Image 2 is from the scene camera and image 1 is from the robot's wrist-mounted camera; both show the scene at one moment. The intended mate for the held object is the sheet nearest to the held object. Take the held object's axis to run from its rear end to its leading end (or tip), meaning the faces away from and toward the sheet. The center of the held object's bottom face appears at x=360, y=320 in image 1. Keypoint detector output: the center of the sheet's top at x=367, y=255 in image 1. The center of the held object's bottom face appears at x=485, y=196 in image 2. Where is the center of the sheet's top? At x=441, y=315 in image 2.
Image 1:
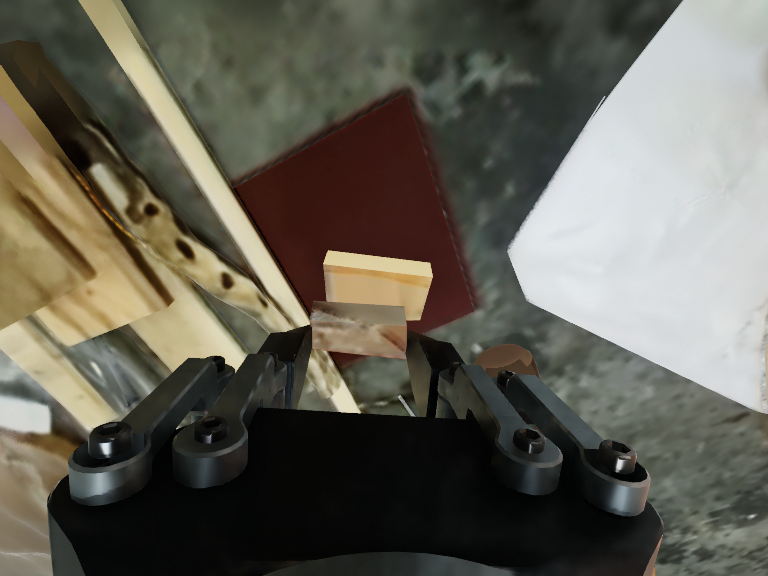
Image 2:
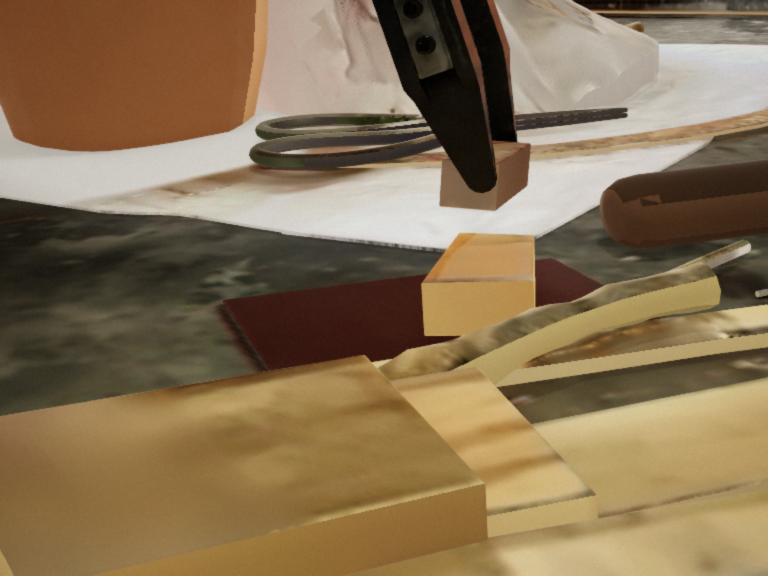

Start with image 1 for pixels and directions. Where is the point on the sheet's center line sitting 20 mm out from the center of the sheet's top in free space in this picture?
x=364, y=272
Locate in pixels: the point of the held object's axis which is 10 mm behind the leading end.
x=360, y=335
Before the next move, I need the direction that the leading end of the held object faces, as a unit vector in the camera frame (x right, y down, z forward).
[-0.04, -0.57, 0.82]
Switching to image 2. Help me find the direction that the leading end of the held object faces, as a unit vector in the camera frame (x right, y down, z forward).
[-0.05, 0.96, 0.27]
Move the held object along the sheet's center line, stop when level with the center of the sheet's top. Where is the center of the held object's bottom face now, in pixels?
x=490, y=316
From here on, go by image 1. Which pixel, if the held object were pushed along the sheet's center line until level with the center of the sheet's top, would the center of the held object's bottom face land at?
x=365, y=281
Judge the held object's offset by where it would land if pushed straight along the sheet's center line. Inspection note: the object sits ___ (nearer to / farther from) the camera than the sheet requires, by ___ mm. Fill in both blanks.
Farther from, 14.9 mm
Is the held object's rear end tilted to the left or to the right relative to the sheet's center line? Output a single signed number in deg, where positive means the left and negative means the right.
-4
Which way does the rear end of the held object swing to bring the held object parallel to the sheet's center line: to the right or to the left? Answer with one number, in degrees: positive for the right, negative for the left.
-4
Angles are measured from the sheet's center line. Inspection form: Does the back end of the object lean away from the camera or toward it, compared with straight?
The back end leans 6° away from the camera.
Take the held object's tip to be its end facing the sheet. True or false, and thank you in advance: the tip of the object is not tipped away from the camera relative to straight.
True
